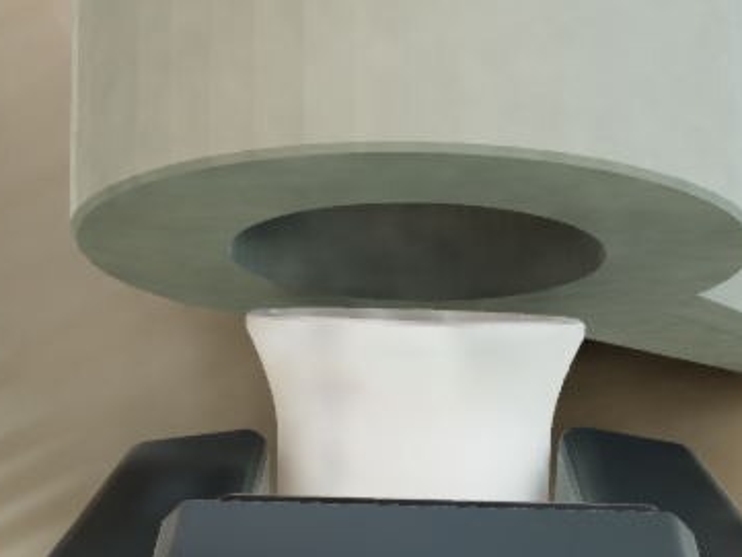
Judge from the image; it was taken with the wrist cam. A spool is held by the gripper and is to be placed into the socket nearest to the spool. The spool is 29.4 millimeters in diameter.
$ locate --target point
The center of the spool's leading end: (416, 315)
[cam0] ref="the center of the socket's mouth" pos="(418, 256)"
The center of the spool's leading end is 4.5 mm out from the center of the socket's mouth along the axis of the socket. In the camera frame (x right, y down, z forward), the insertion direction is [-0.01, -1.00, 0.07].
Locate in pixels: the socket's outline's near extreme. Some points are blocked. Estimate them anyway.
(419, 202)

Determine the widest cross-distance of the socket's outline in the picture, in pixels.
376

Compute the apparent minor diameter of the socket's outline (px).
99

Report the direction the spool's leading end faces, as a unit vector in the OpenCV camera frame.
[0.03, -0.98, -0.19]

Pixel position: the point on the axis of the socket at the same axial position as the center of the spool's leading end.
(418, 308)

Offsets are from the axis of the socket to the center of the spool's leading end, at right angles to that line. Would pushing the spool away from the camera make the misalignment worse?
Yes

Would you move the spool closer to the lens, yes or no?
Yes

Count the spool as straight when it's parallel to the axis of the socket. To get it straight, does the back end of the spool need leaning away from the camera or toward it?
Toward the camera

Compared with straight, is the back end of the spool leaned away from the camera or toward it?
Away from the camera

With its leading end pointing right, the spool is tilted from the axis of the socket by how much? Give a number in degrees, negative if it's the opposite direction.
1

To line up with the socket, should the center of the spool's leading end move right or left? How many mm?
0.2 mm right

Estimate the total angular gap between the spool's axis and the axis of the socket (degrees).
15
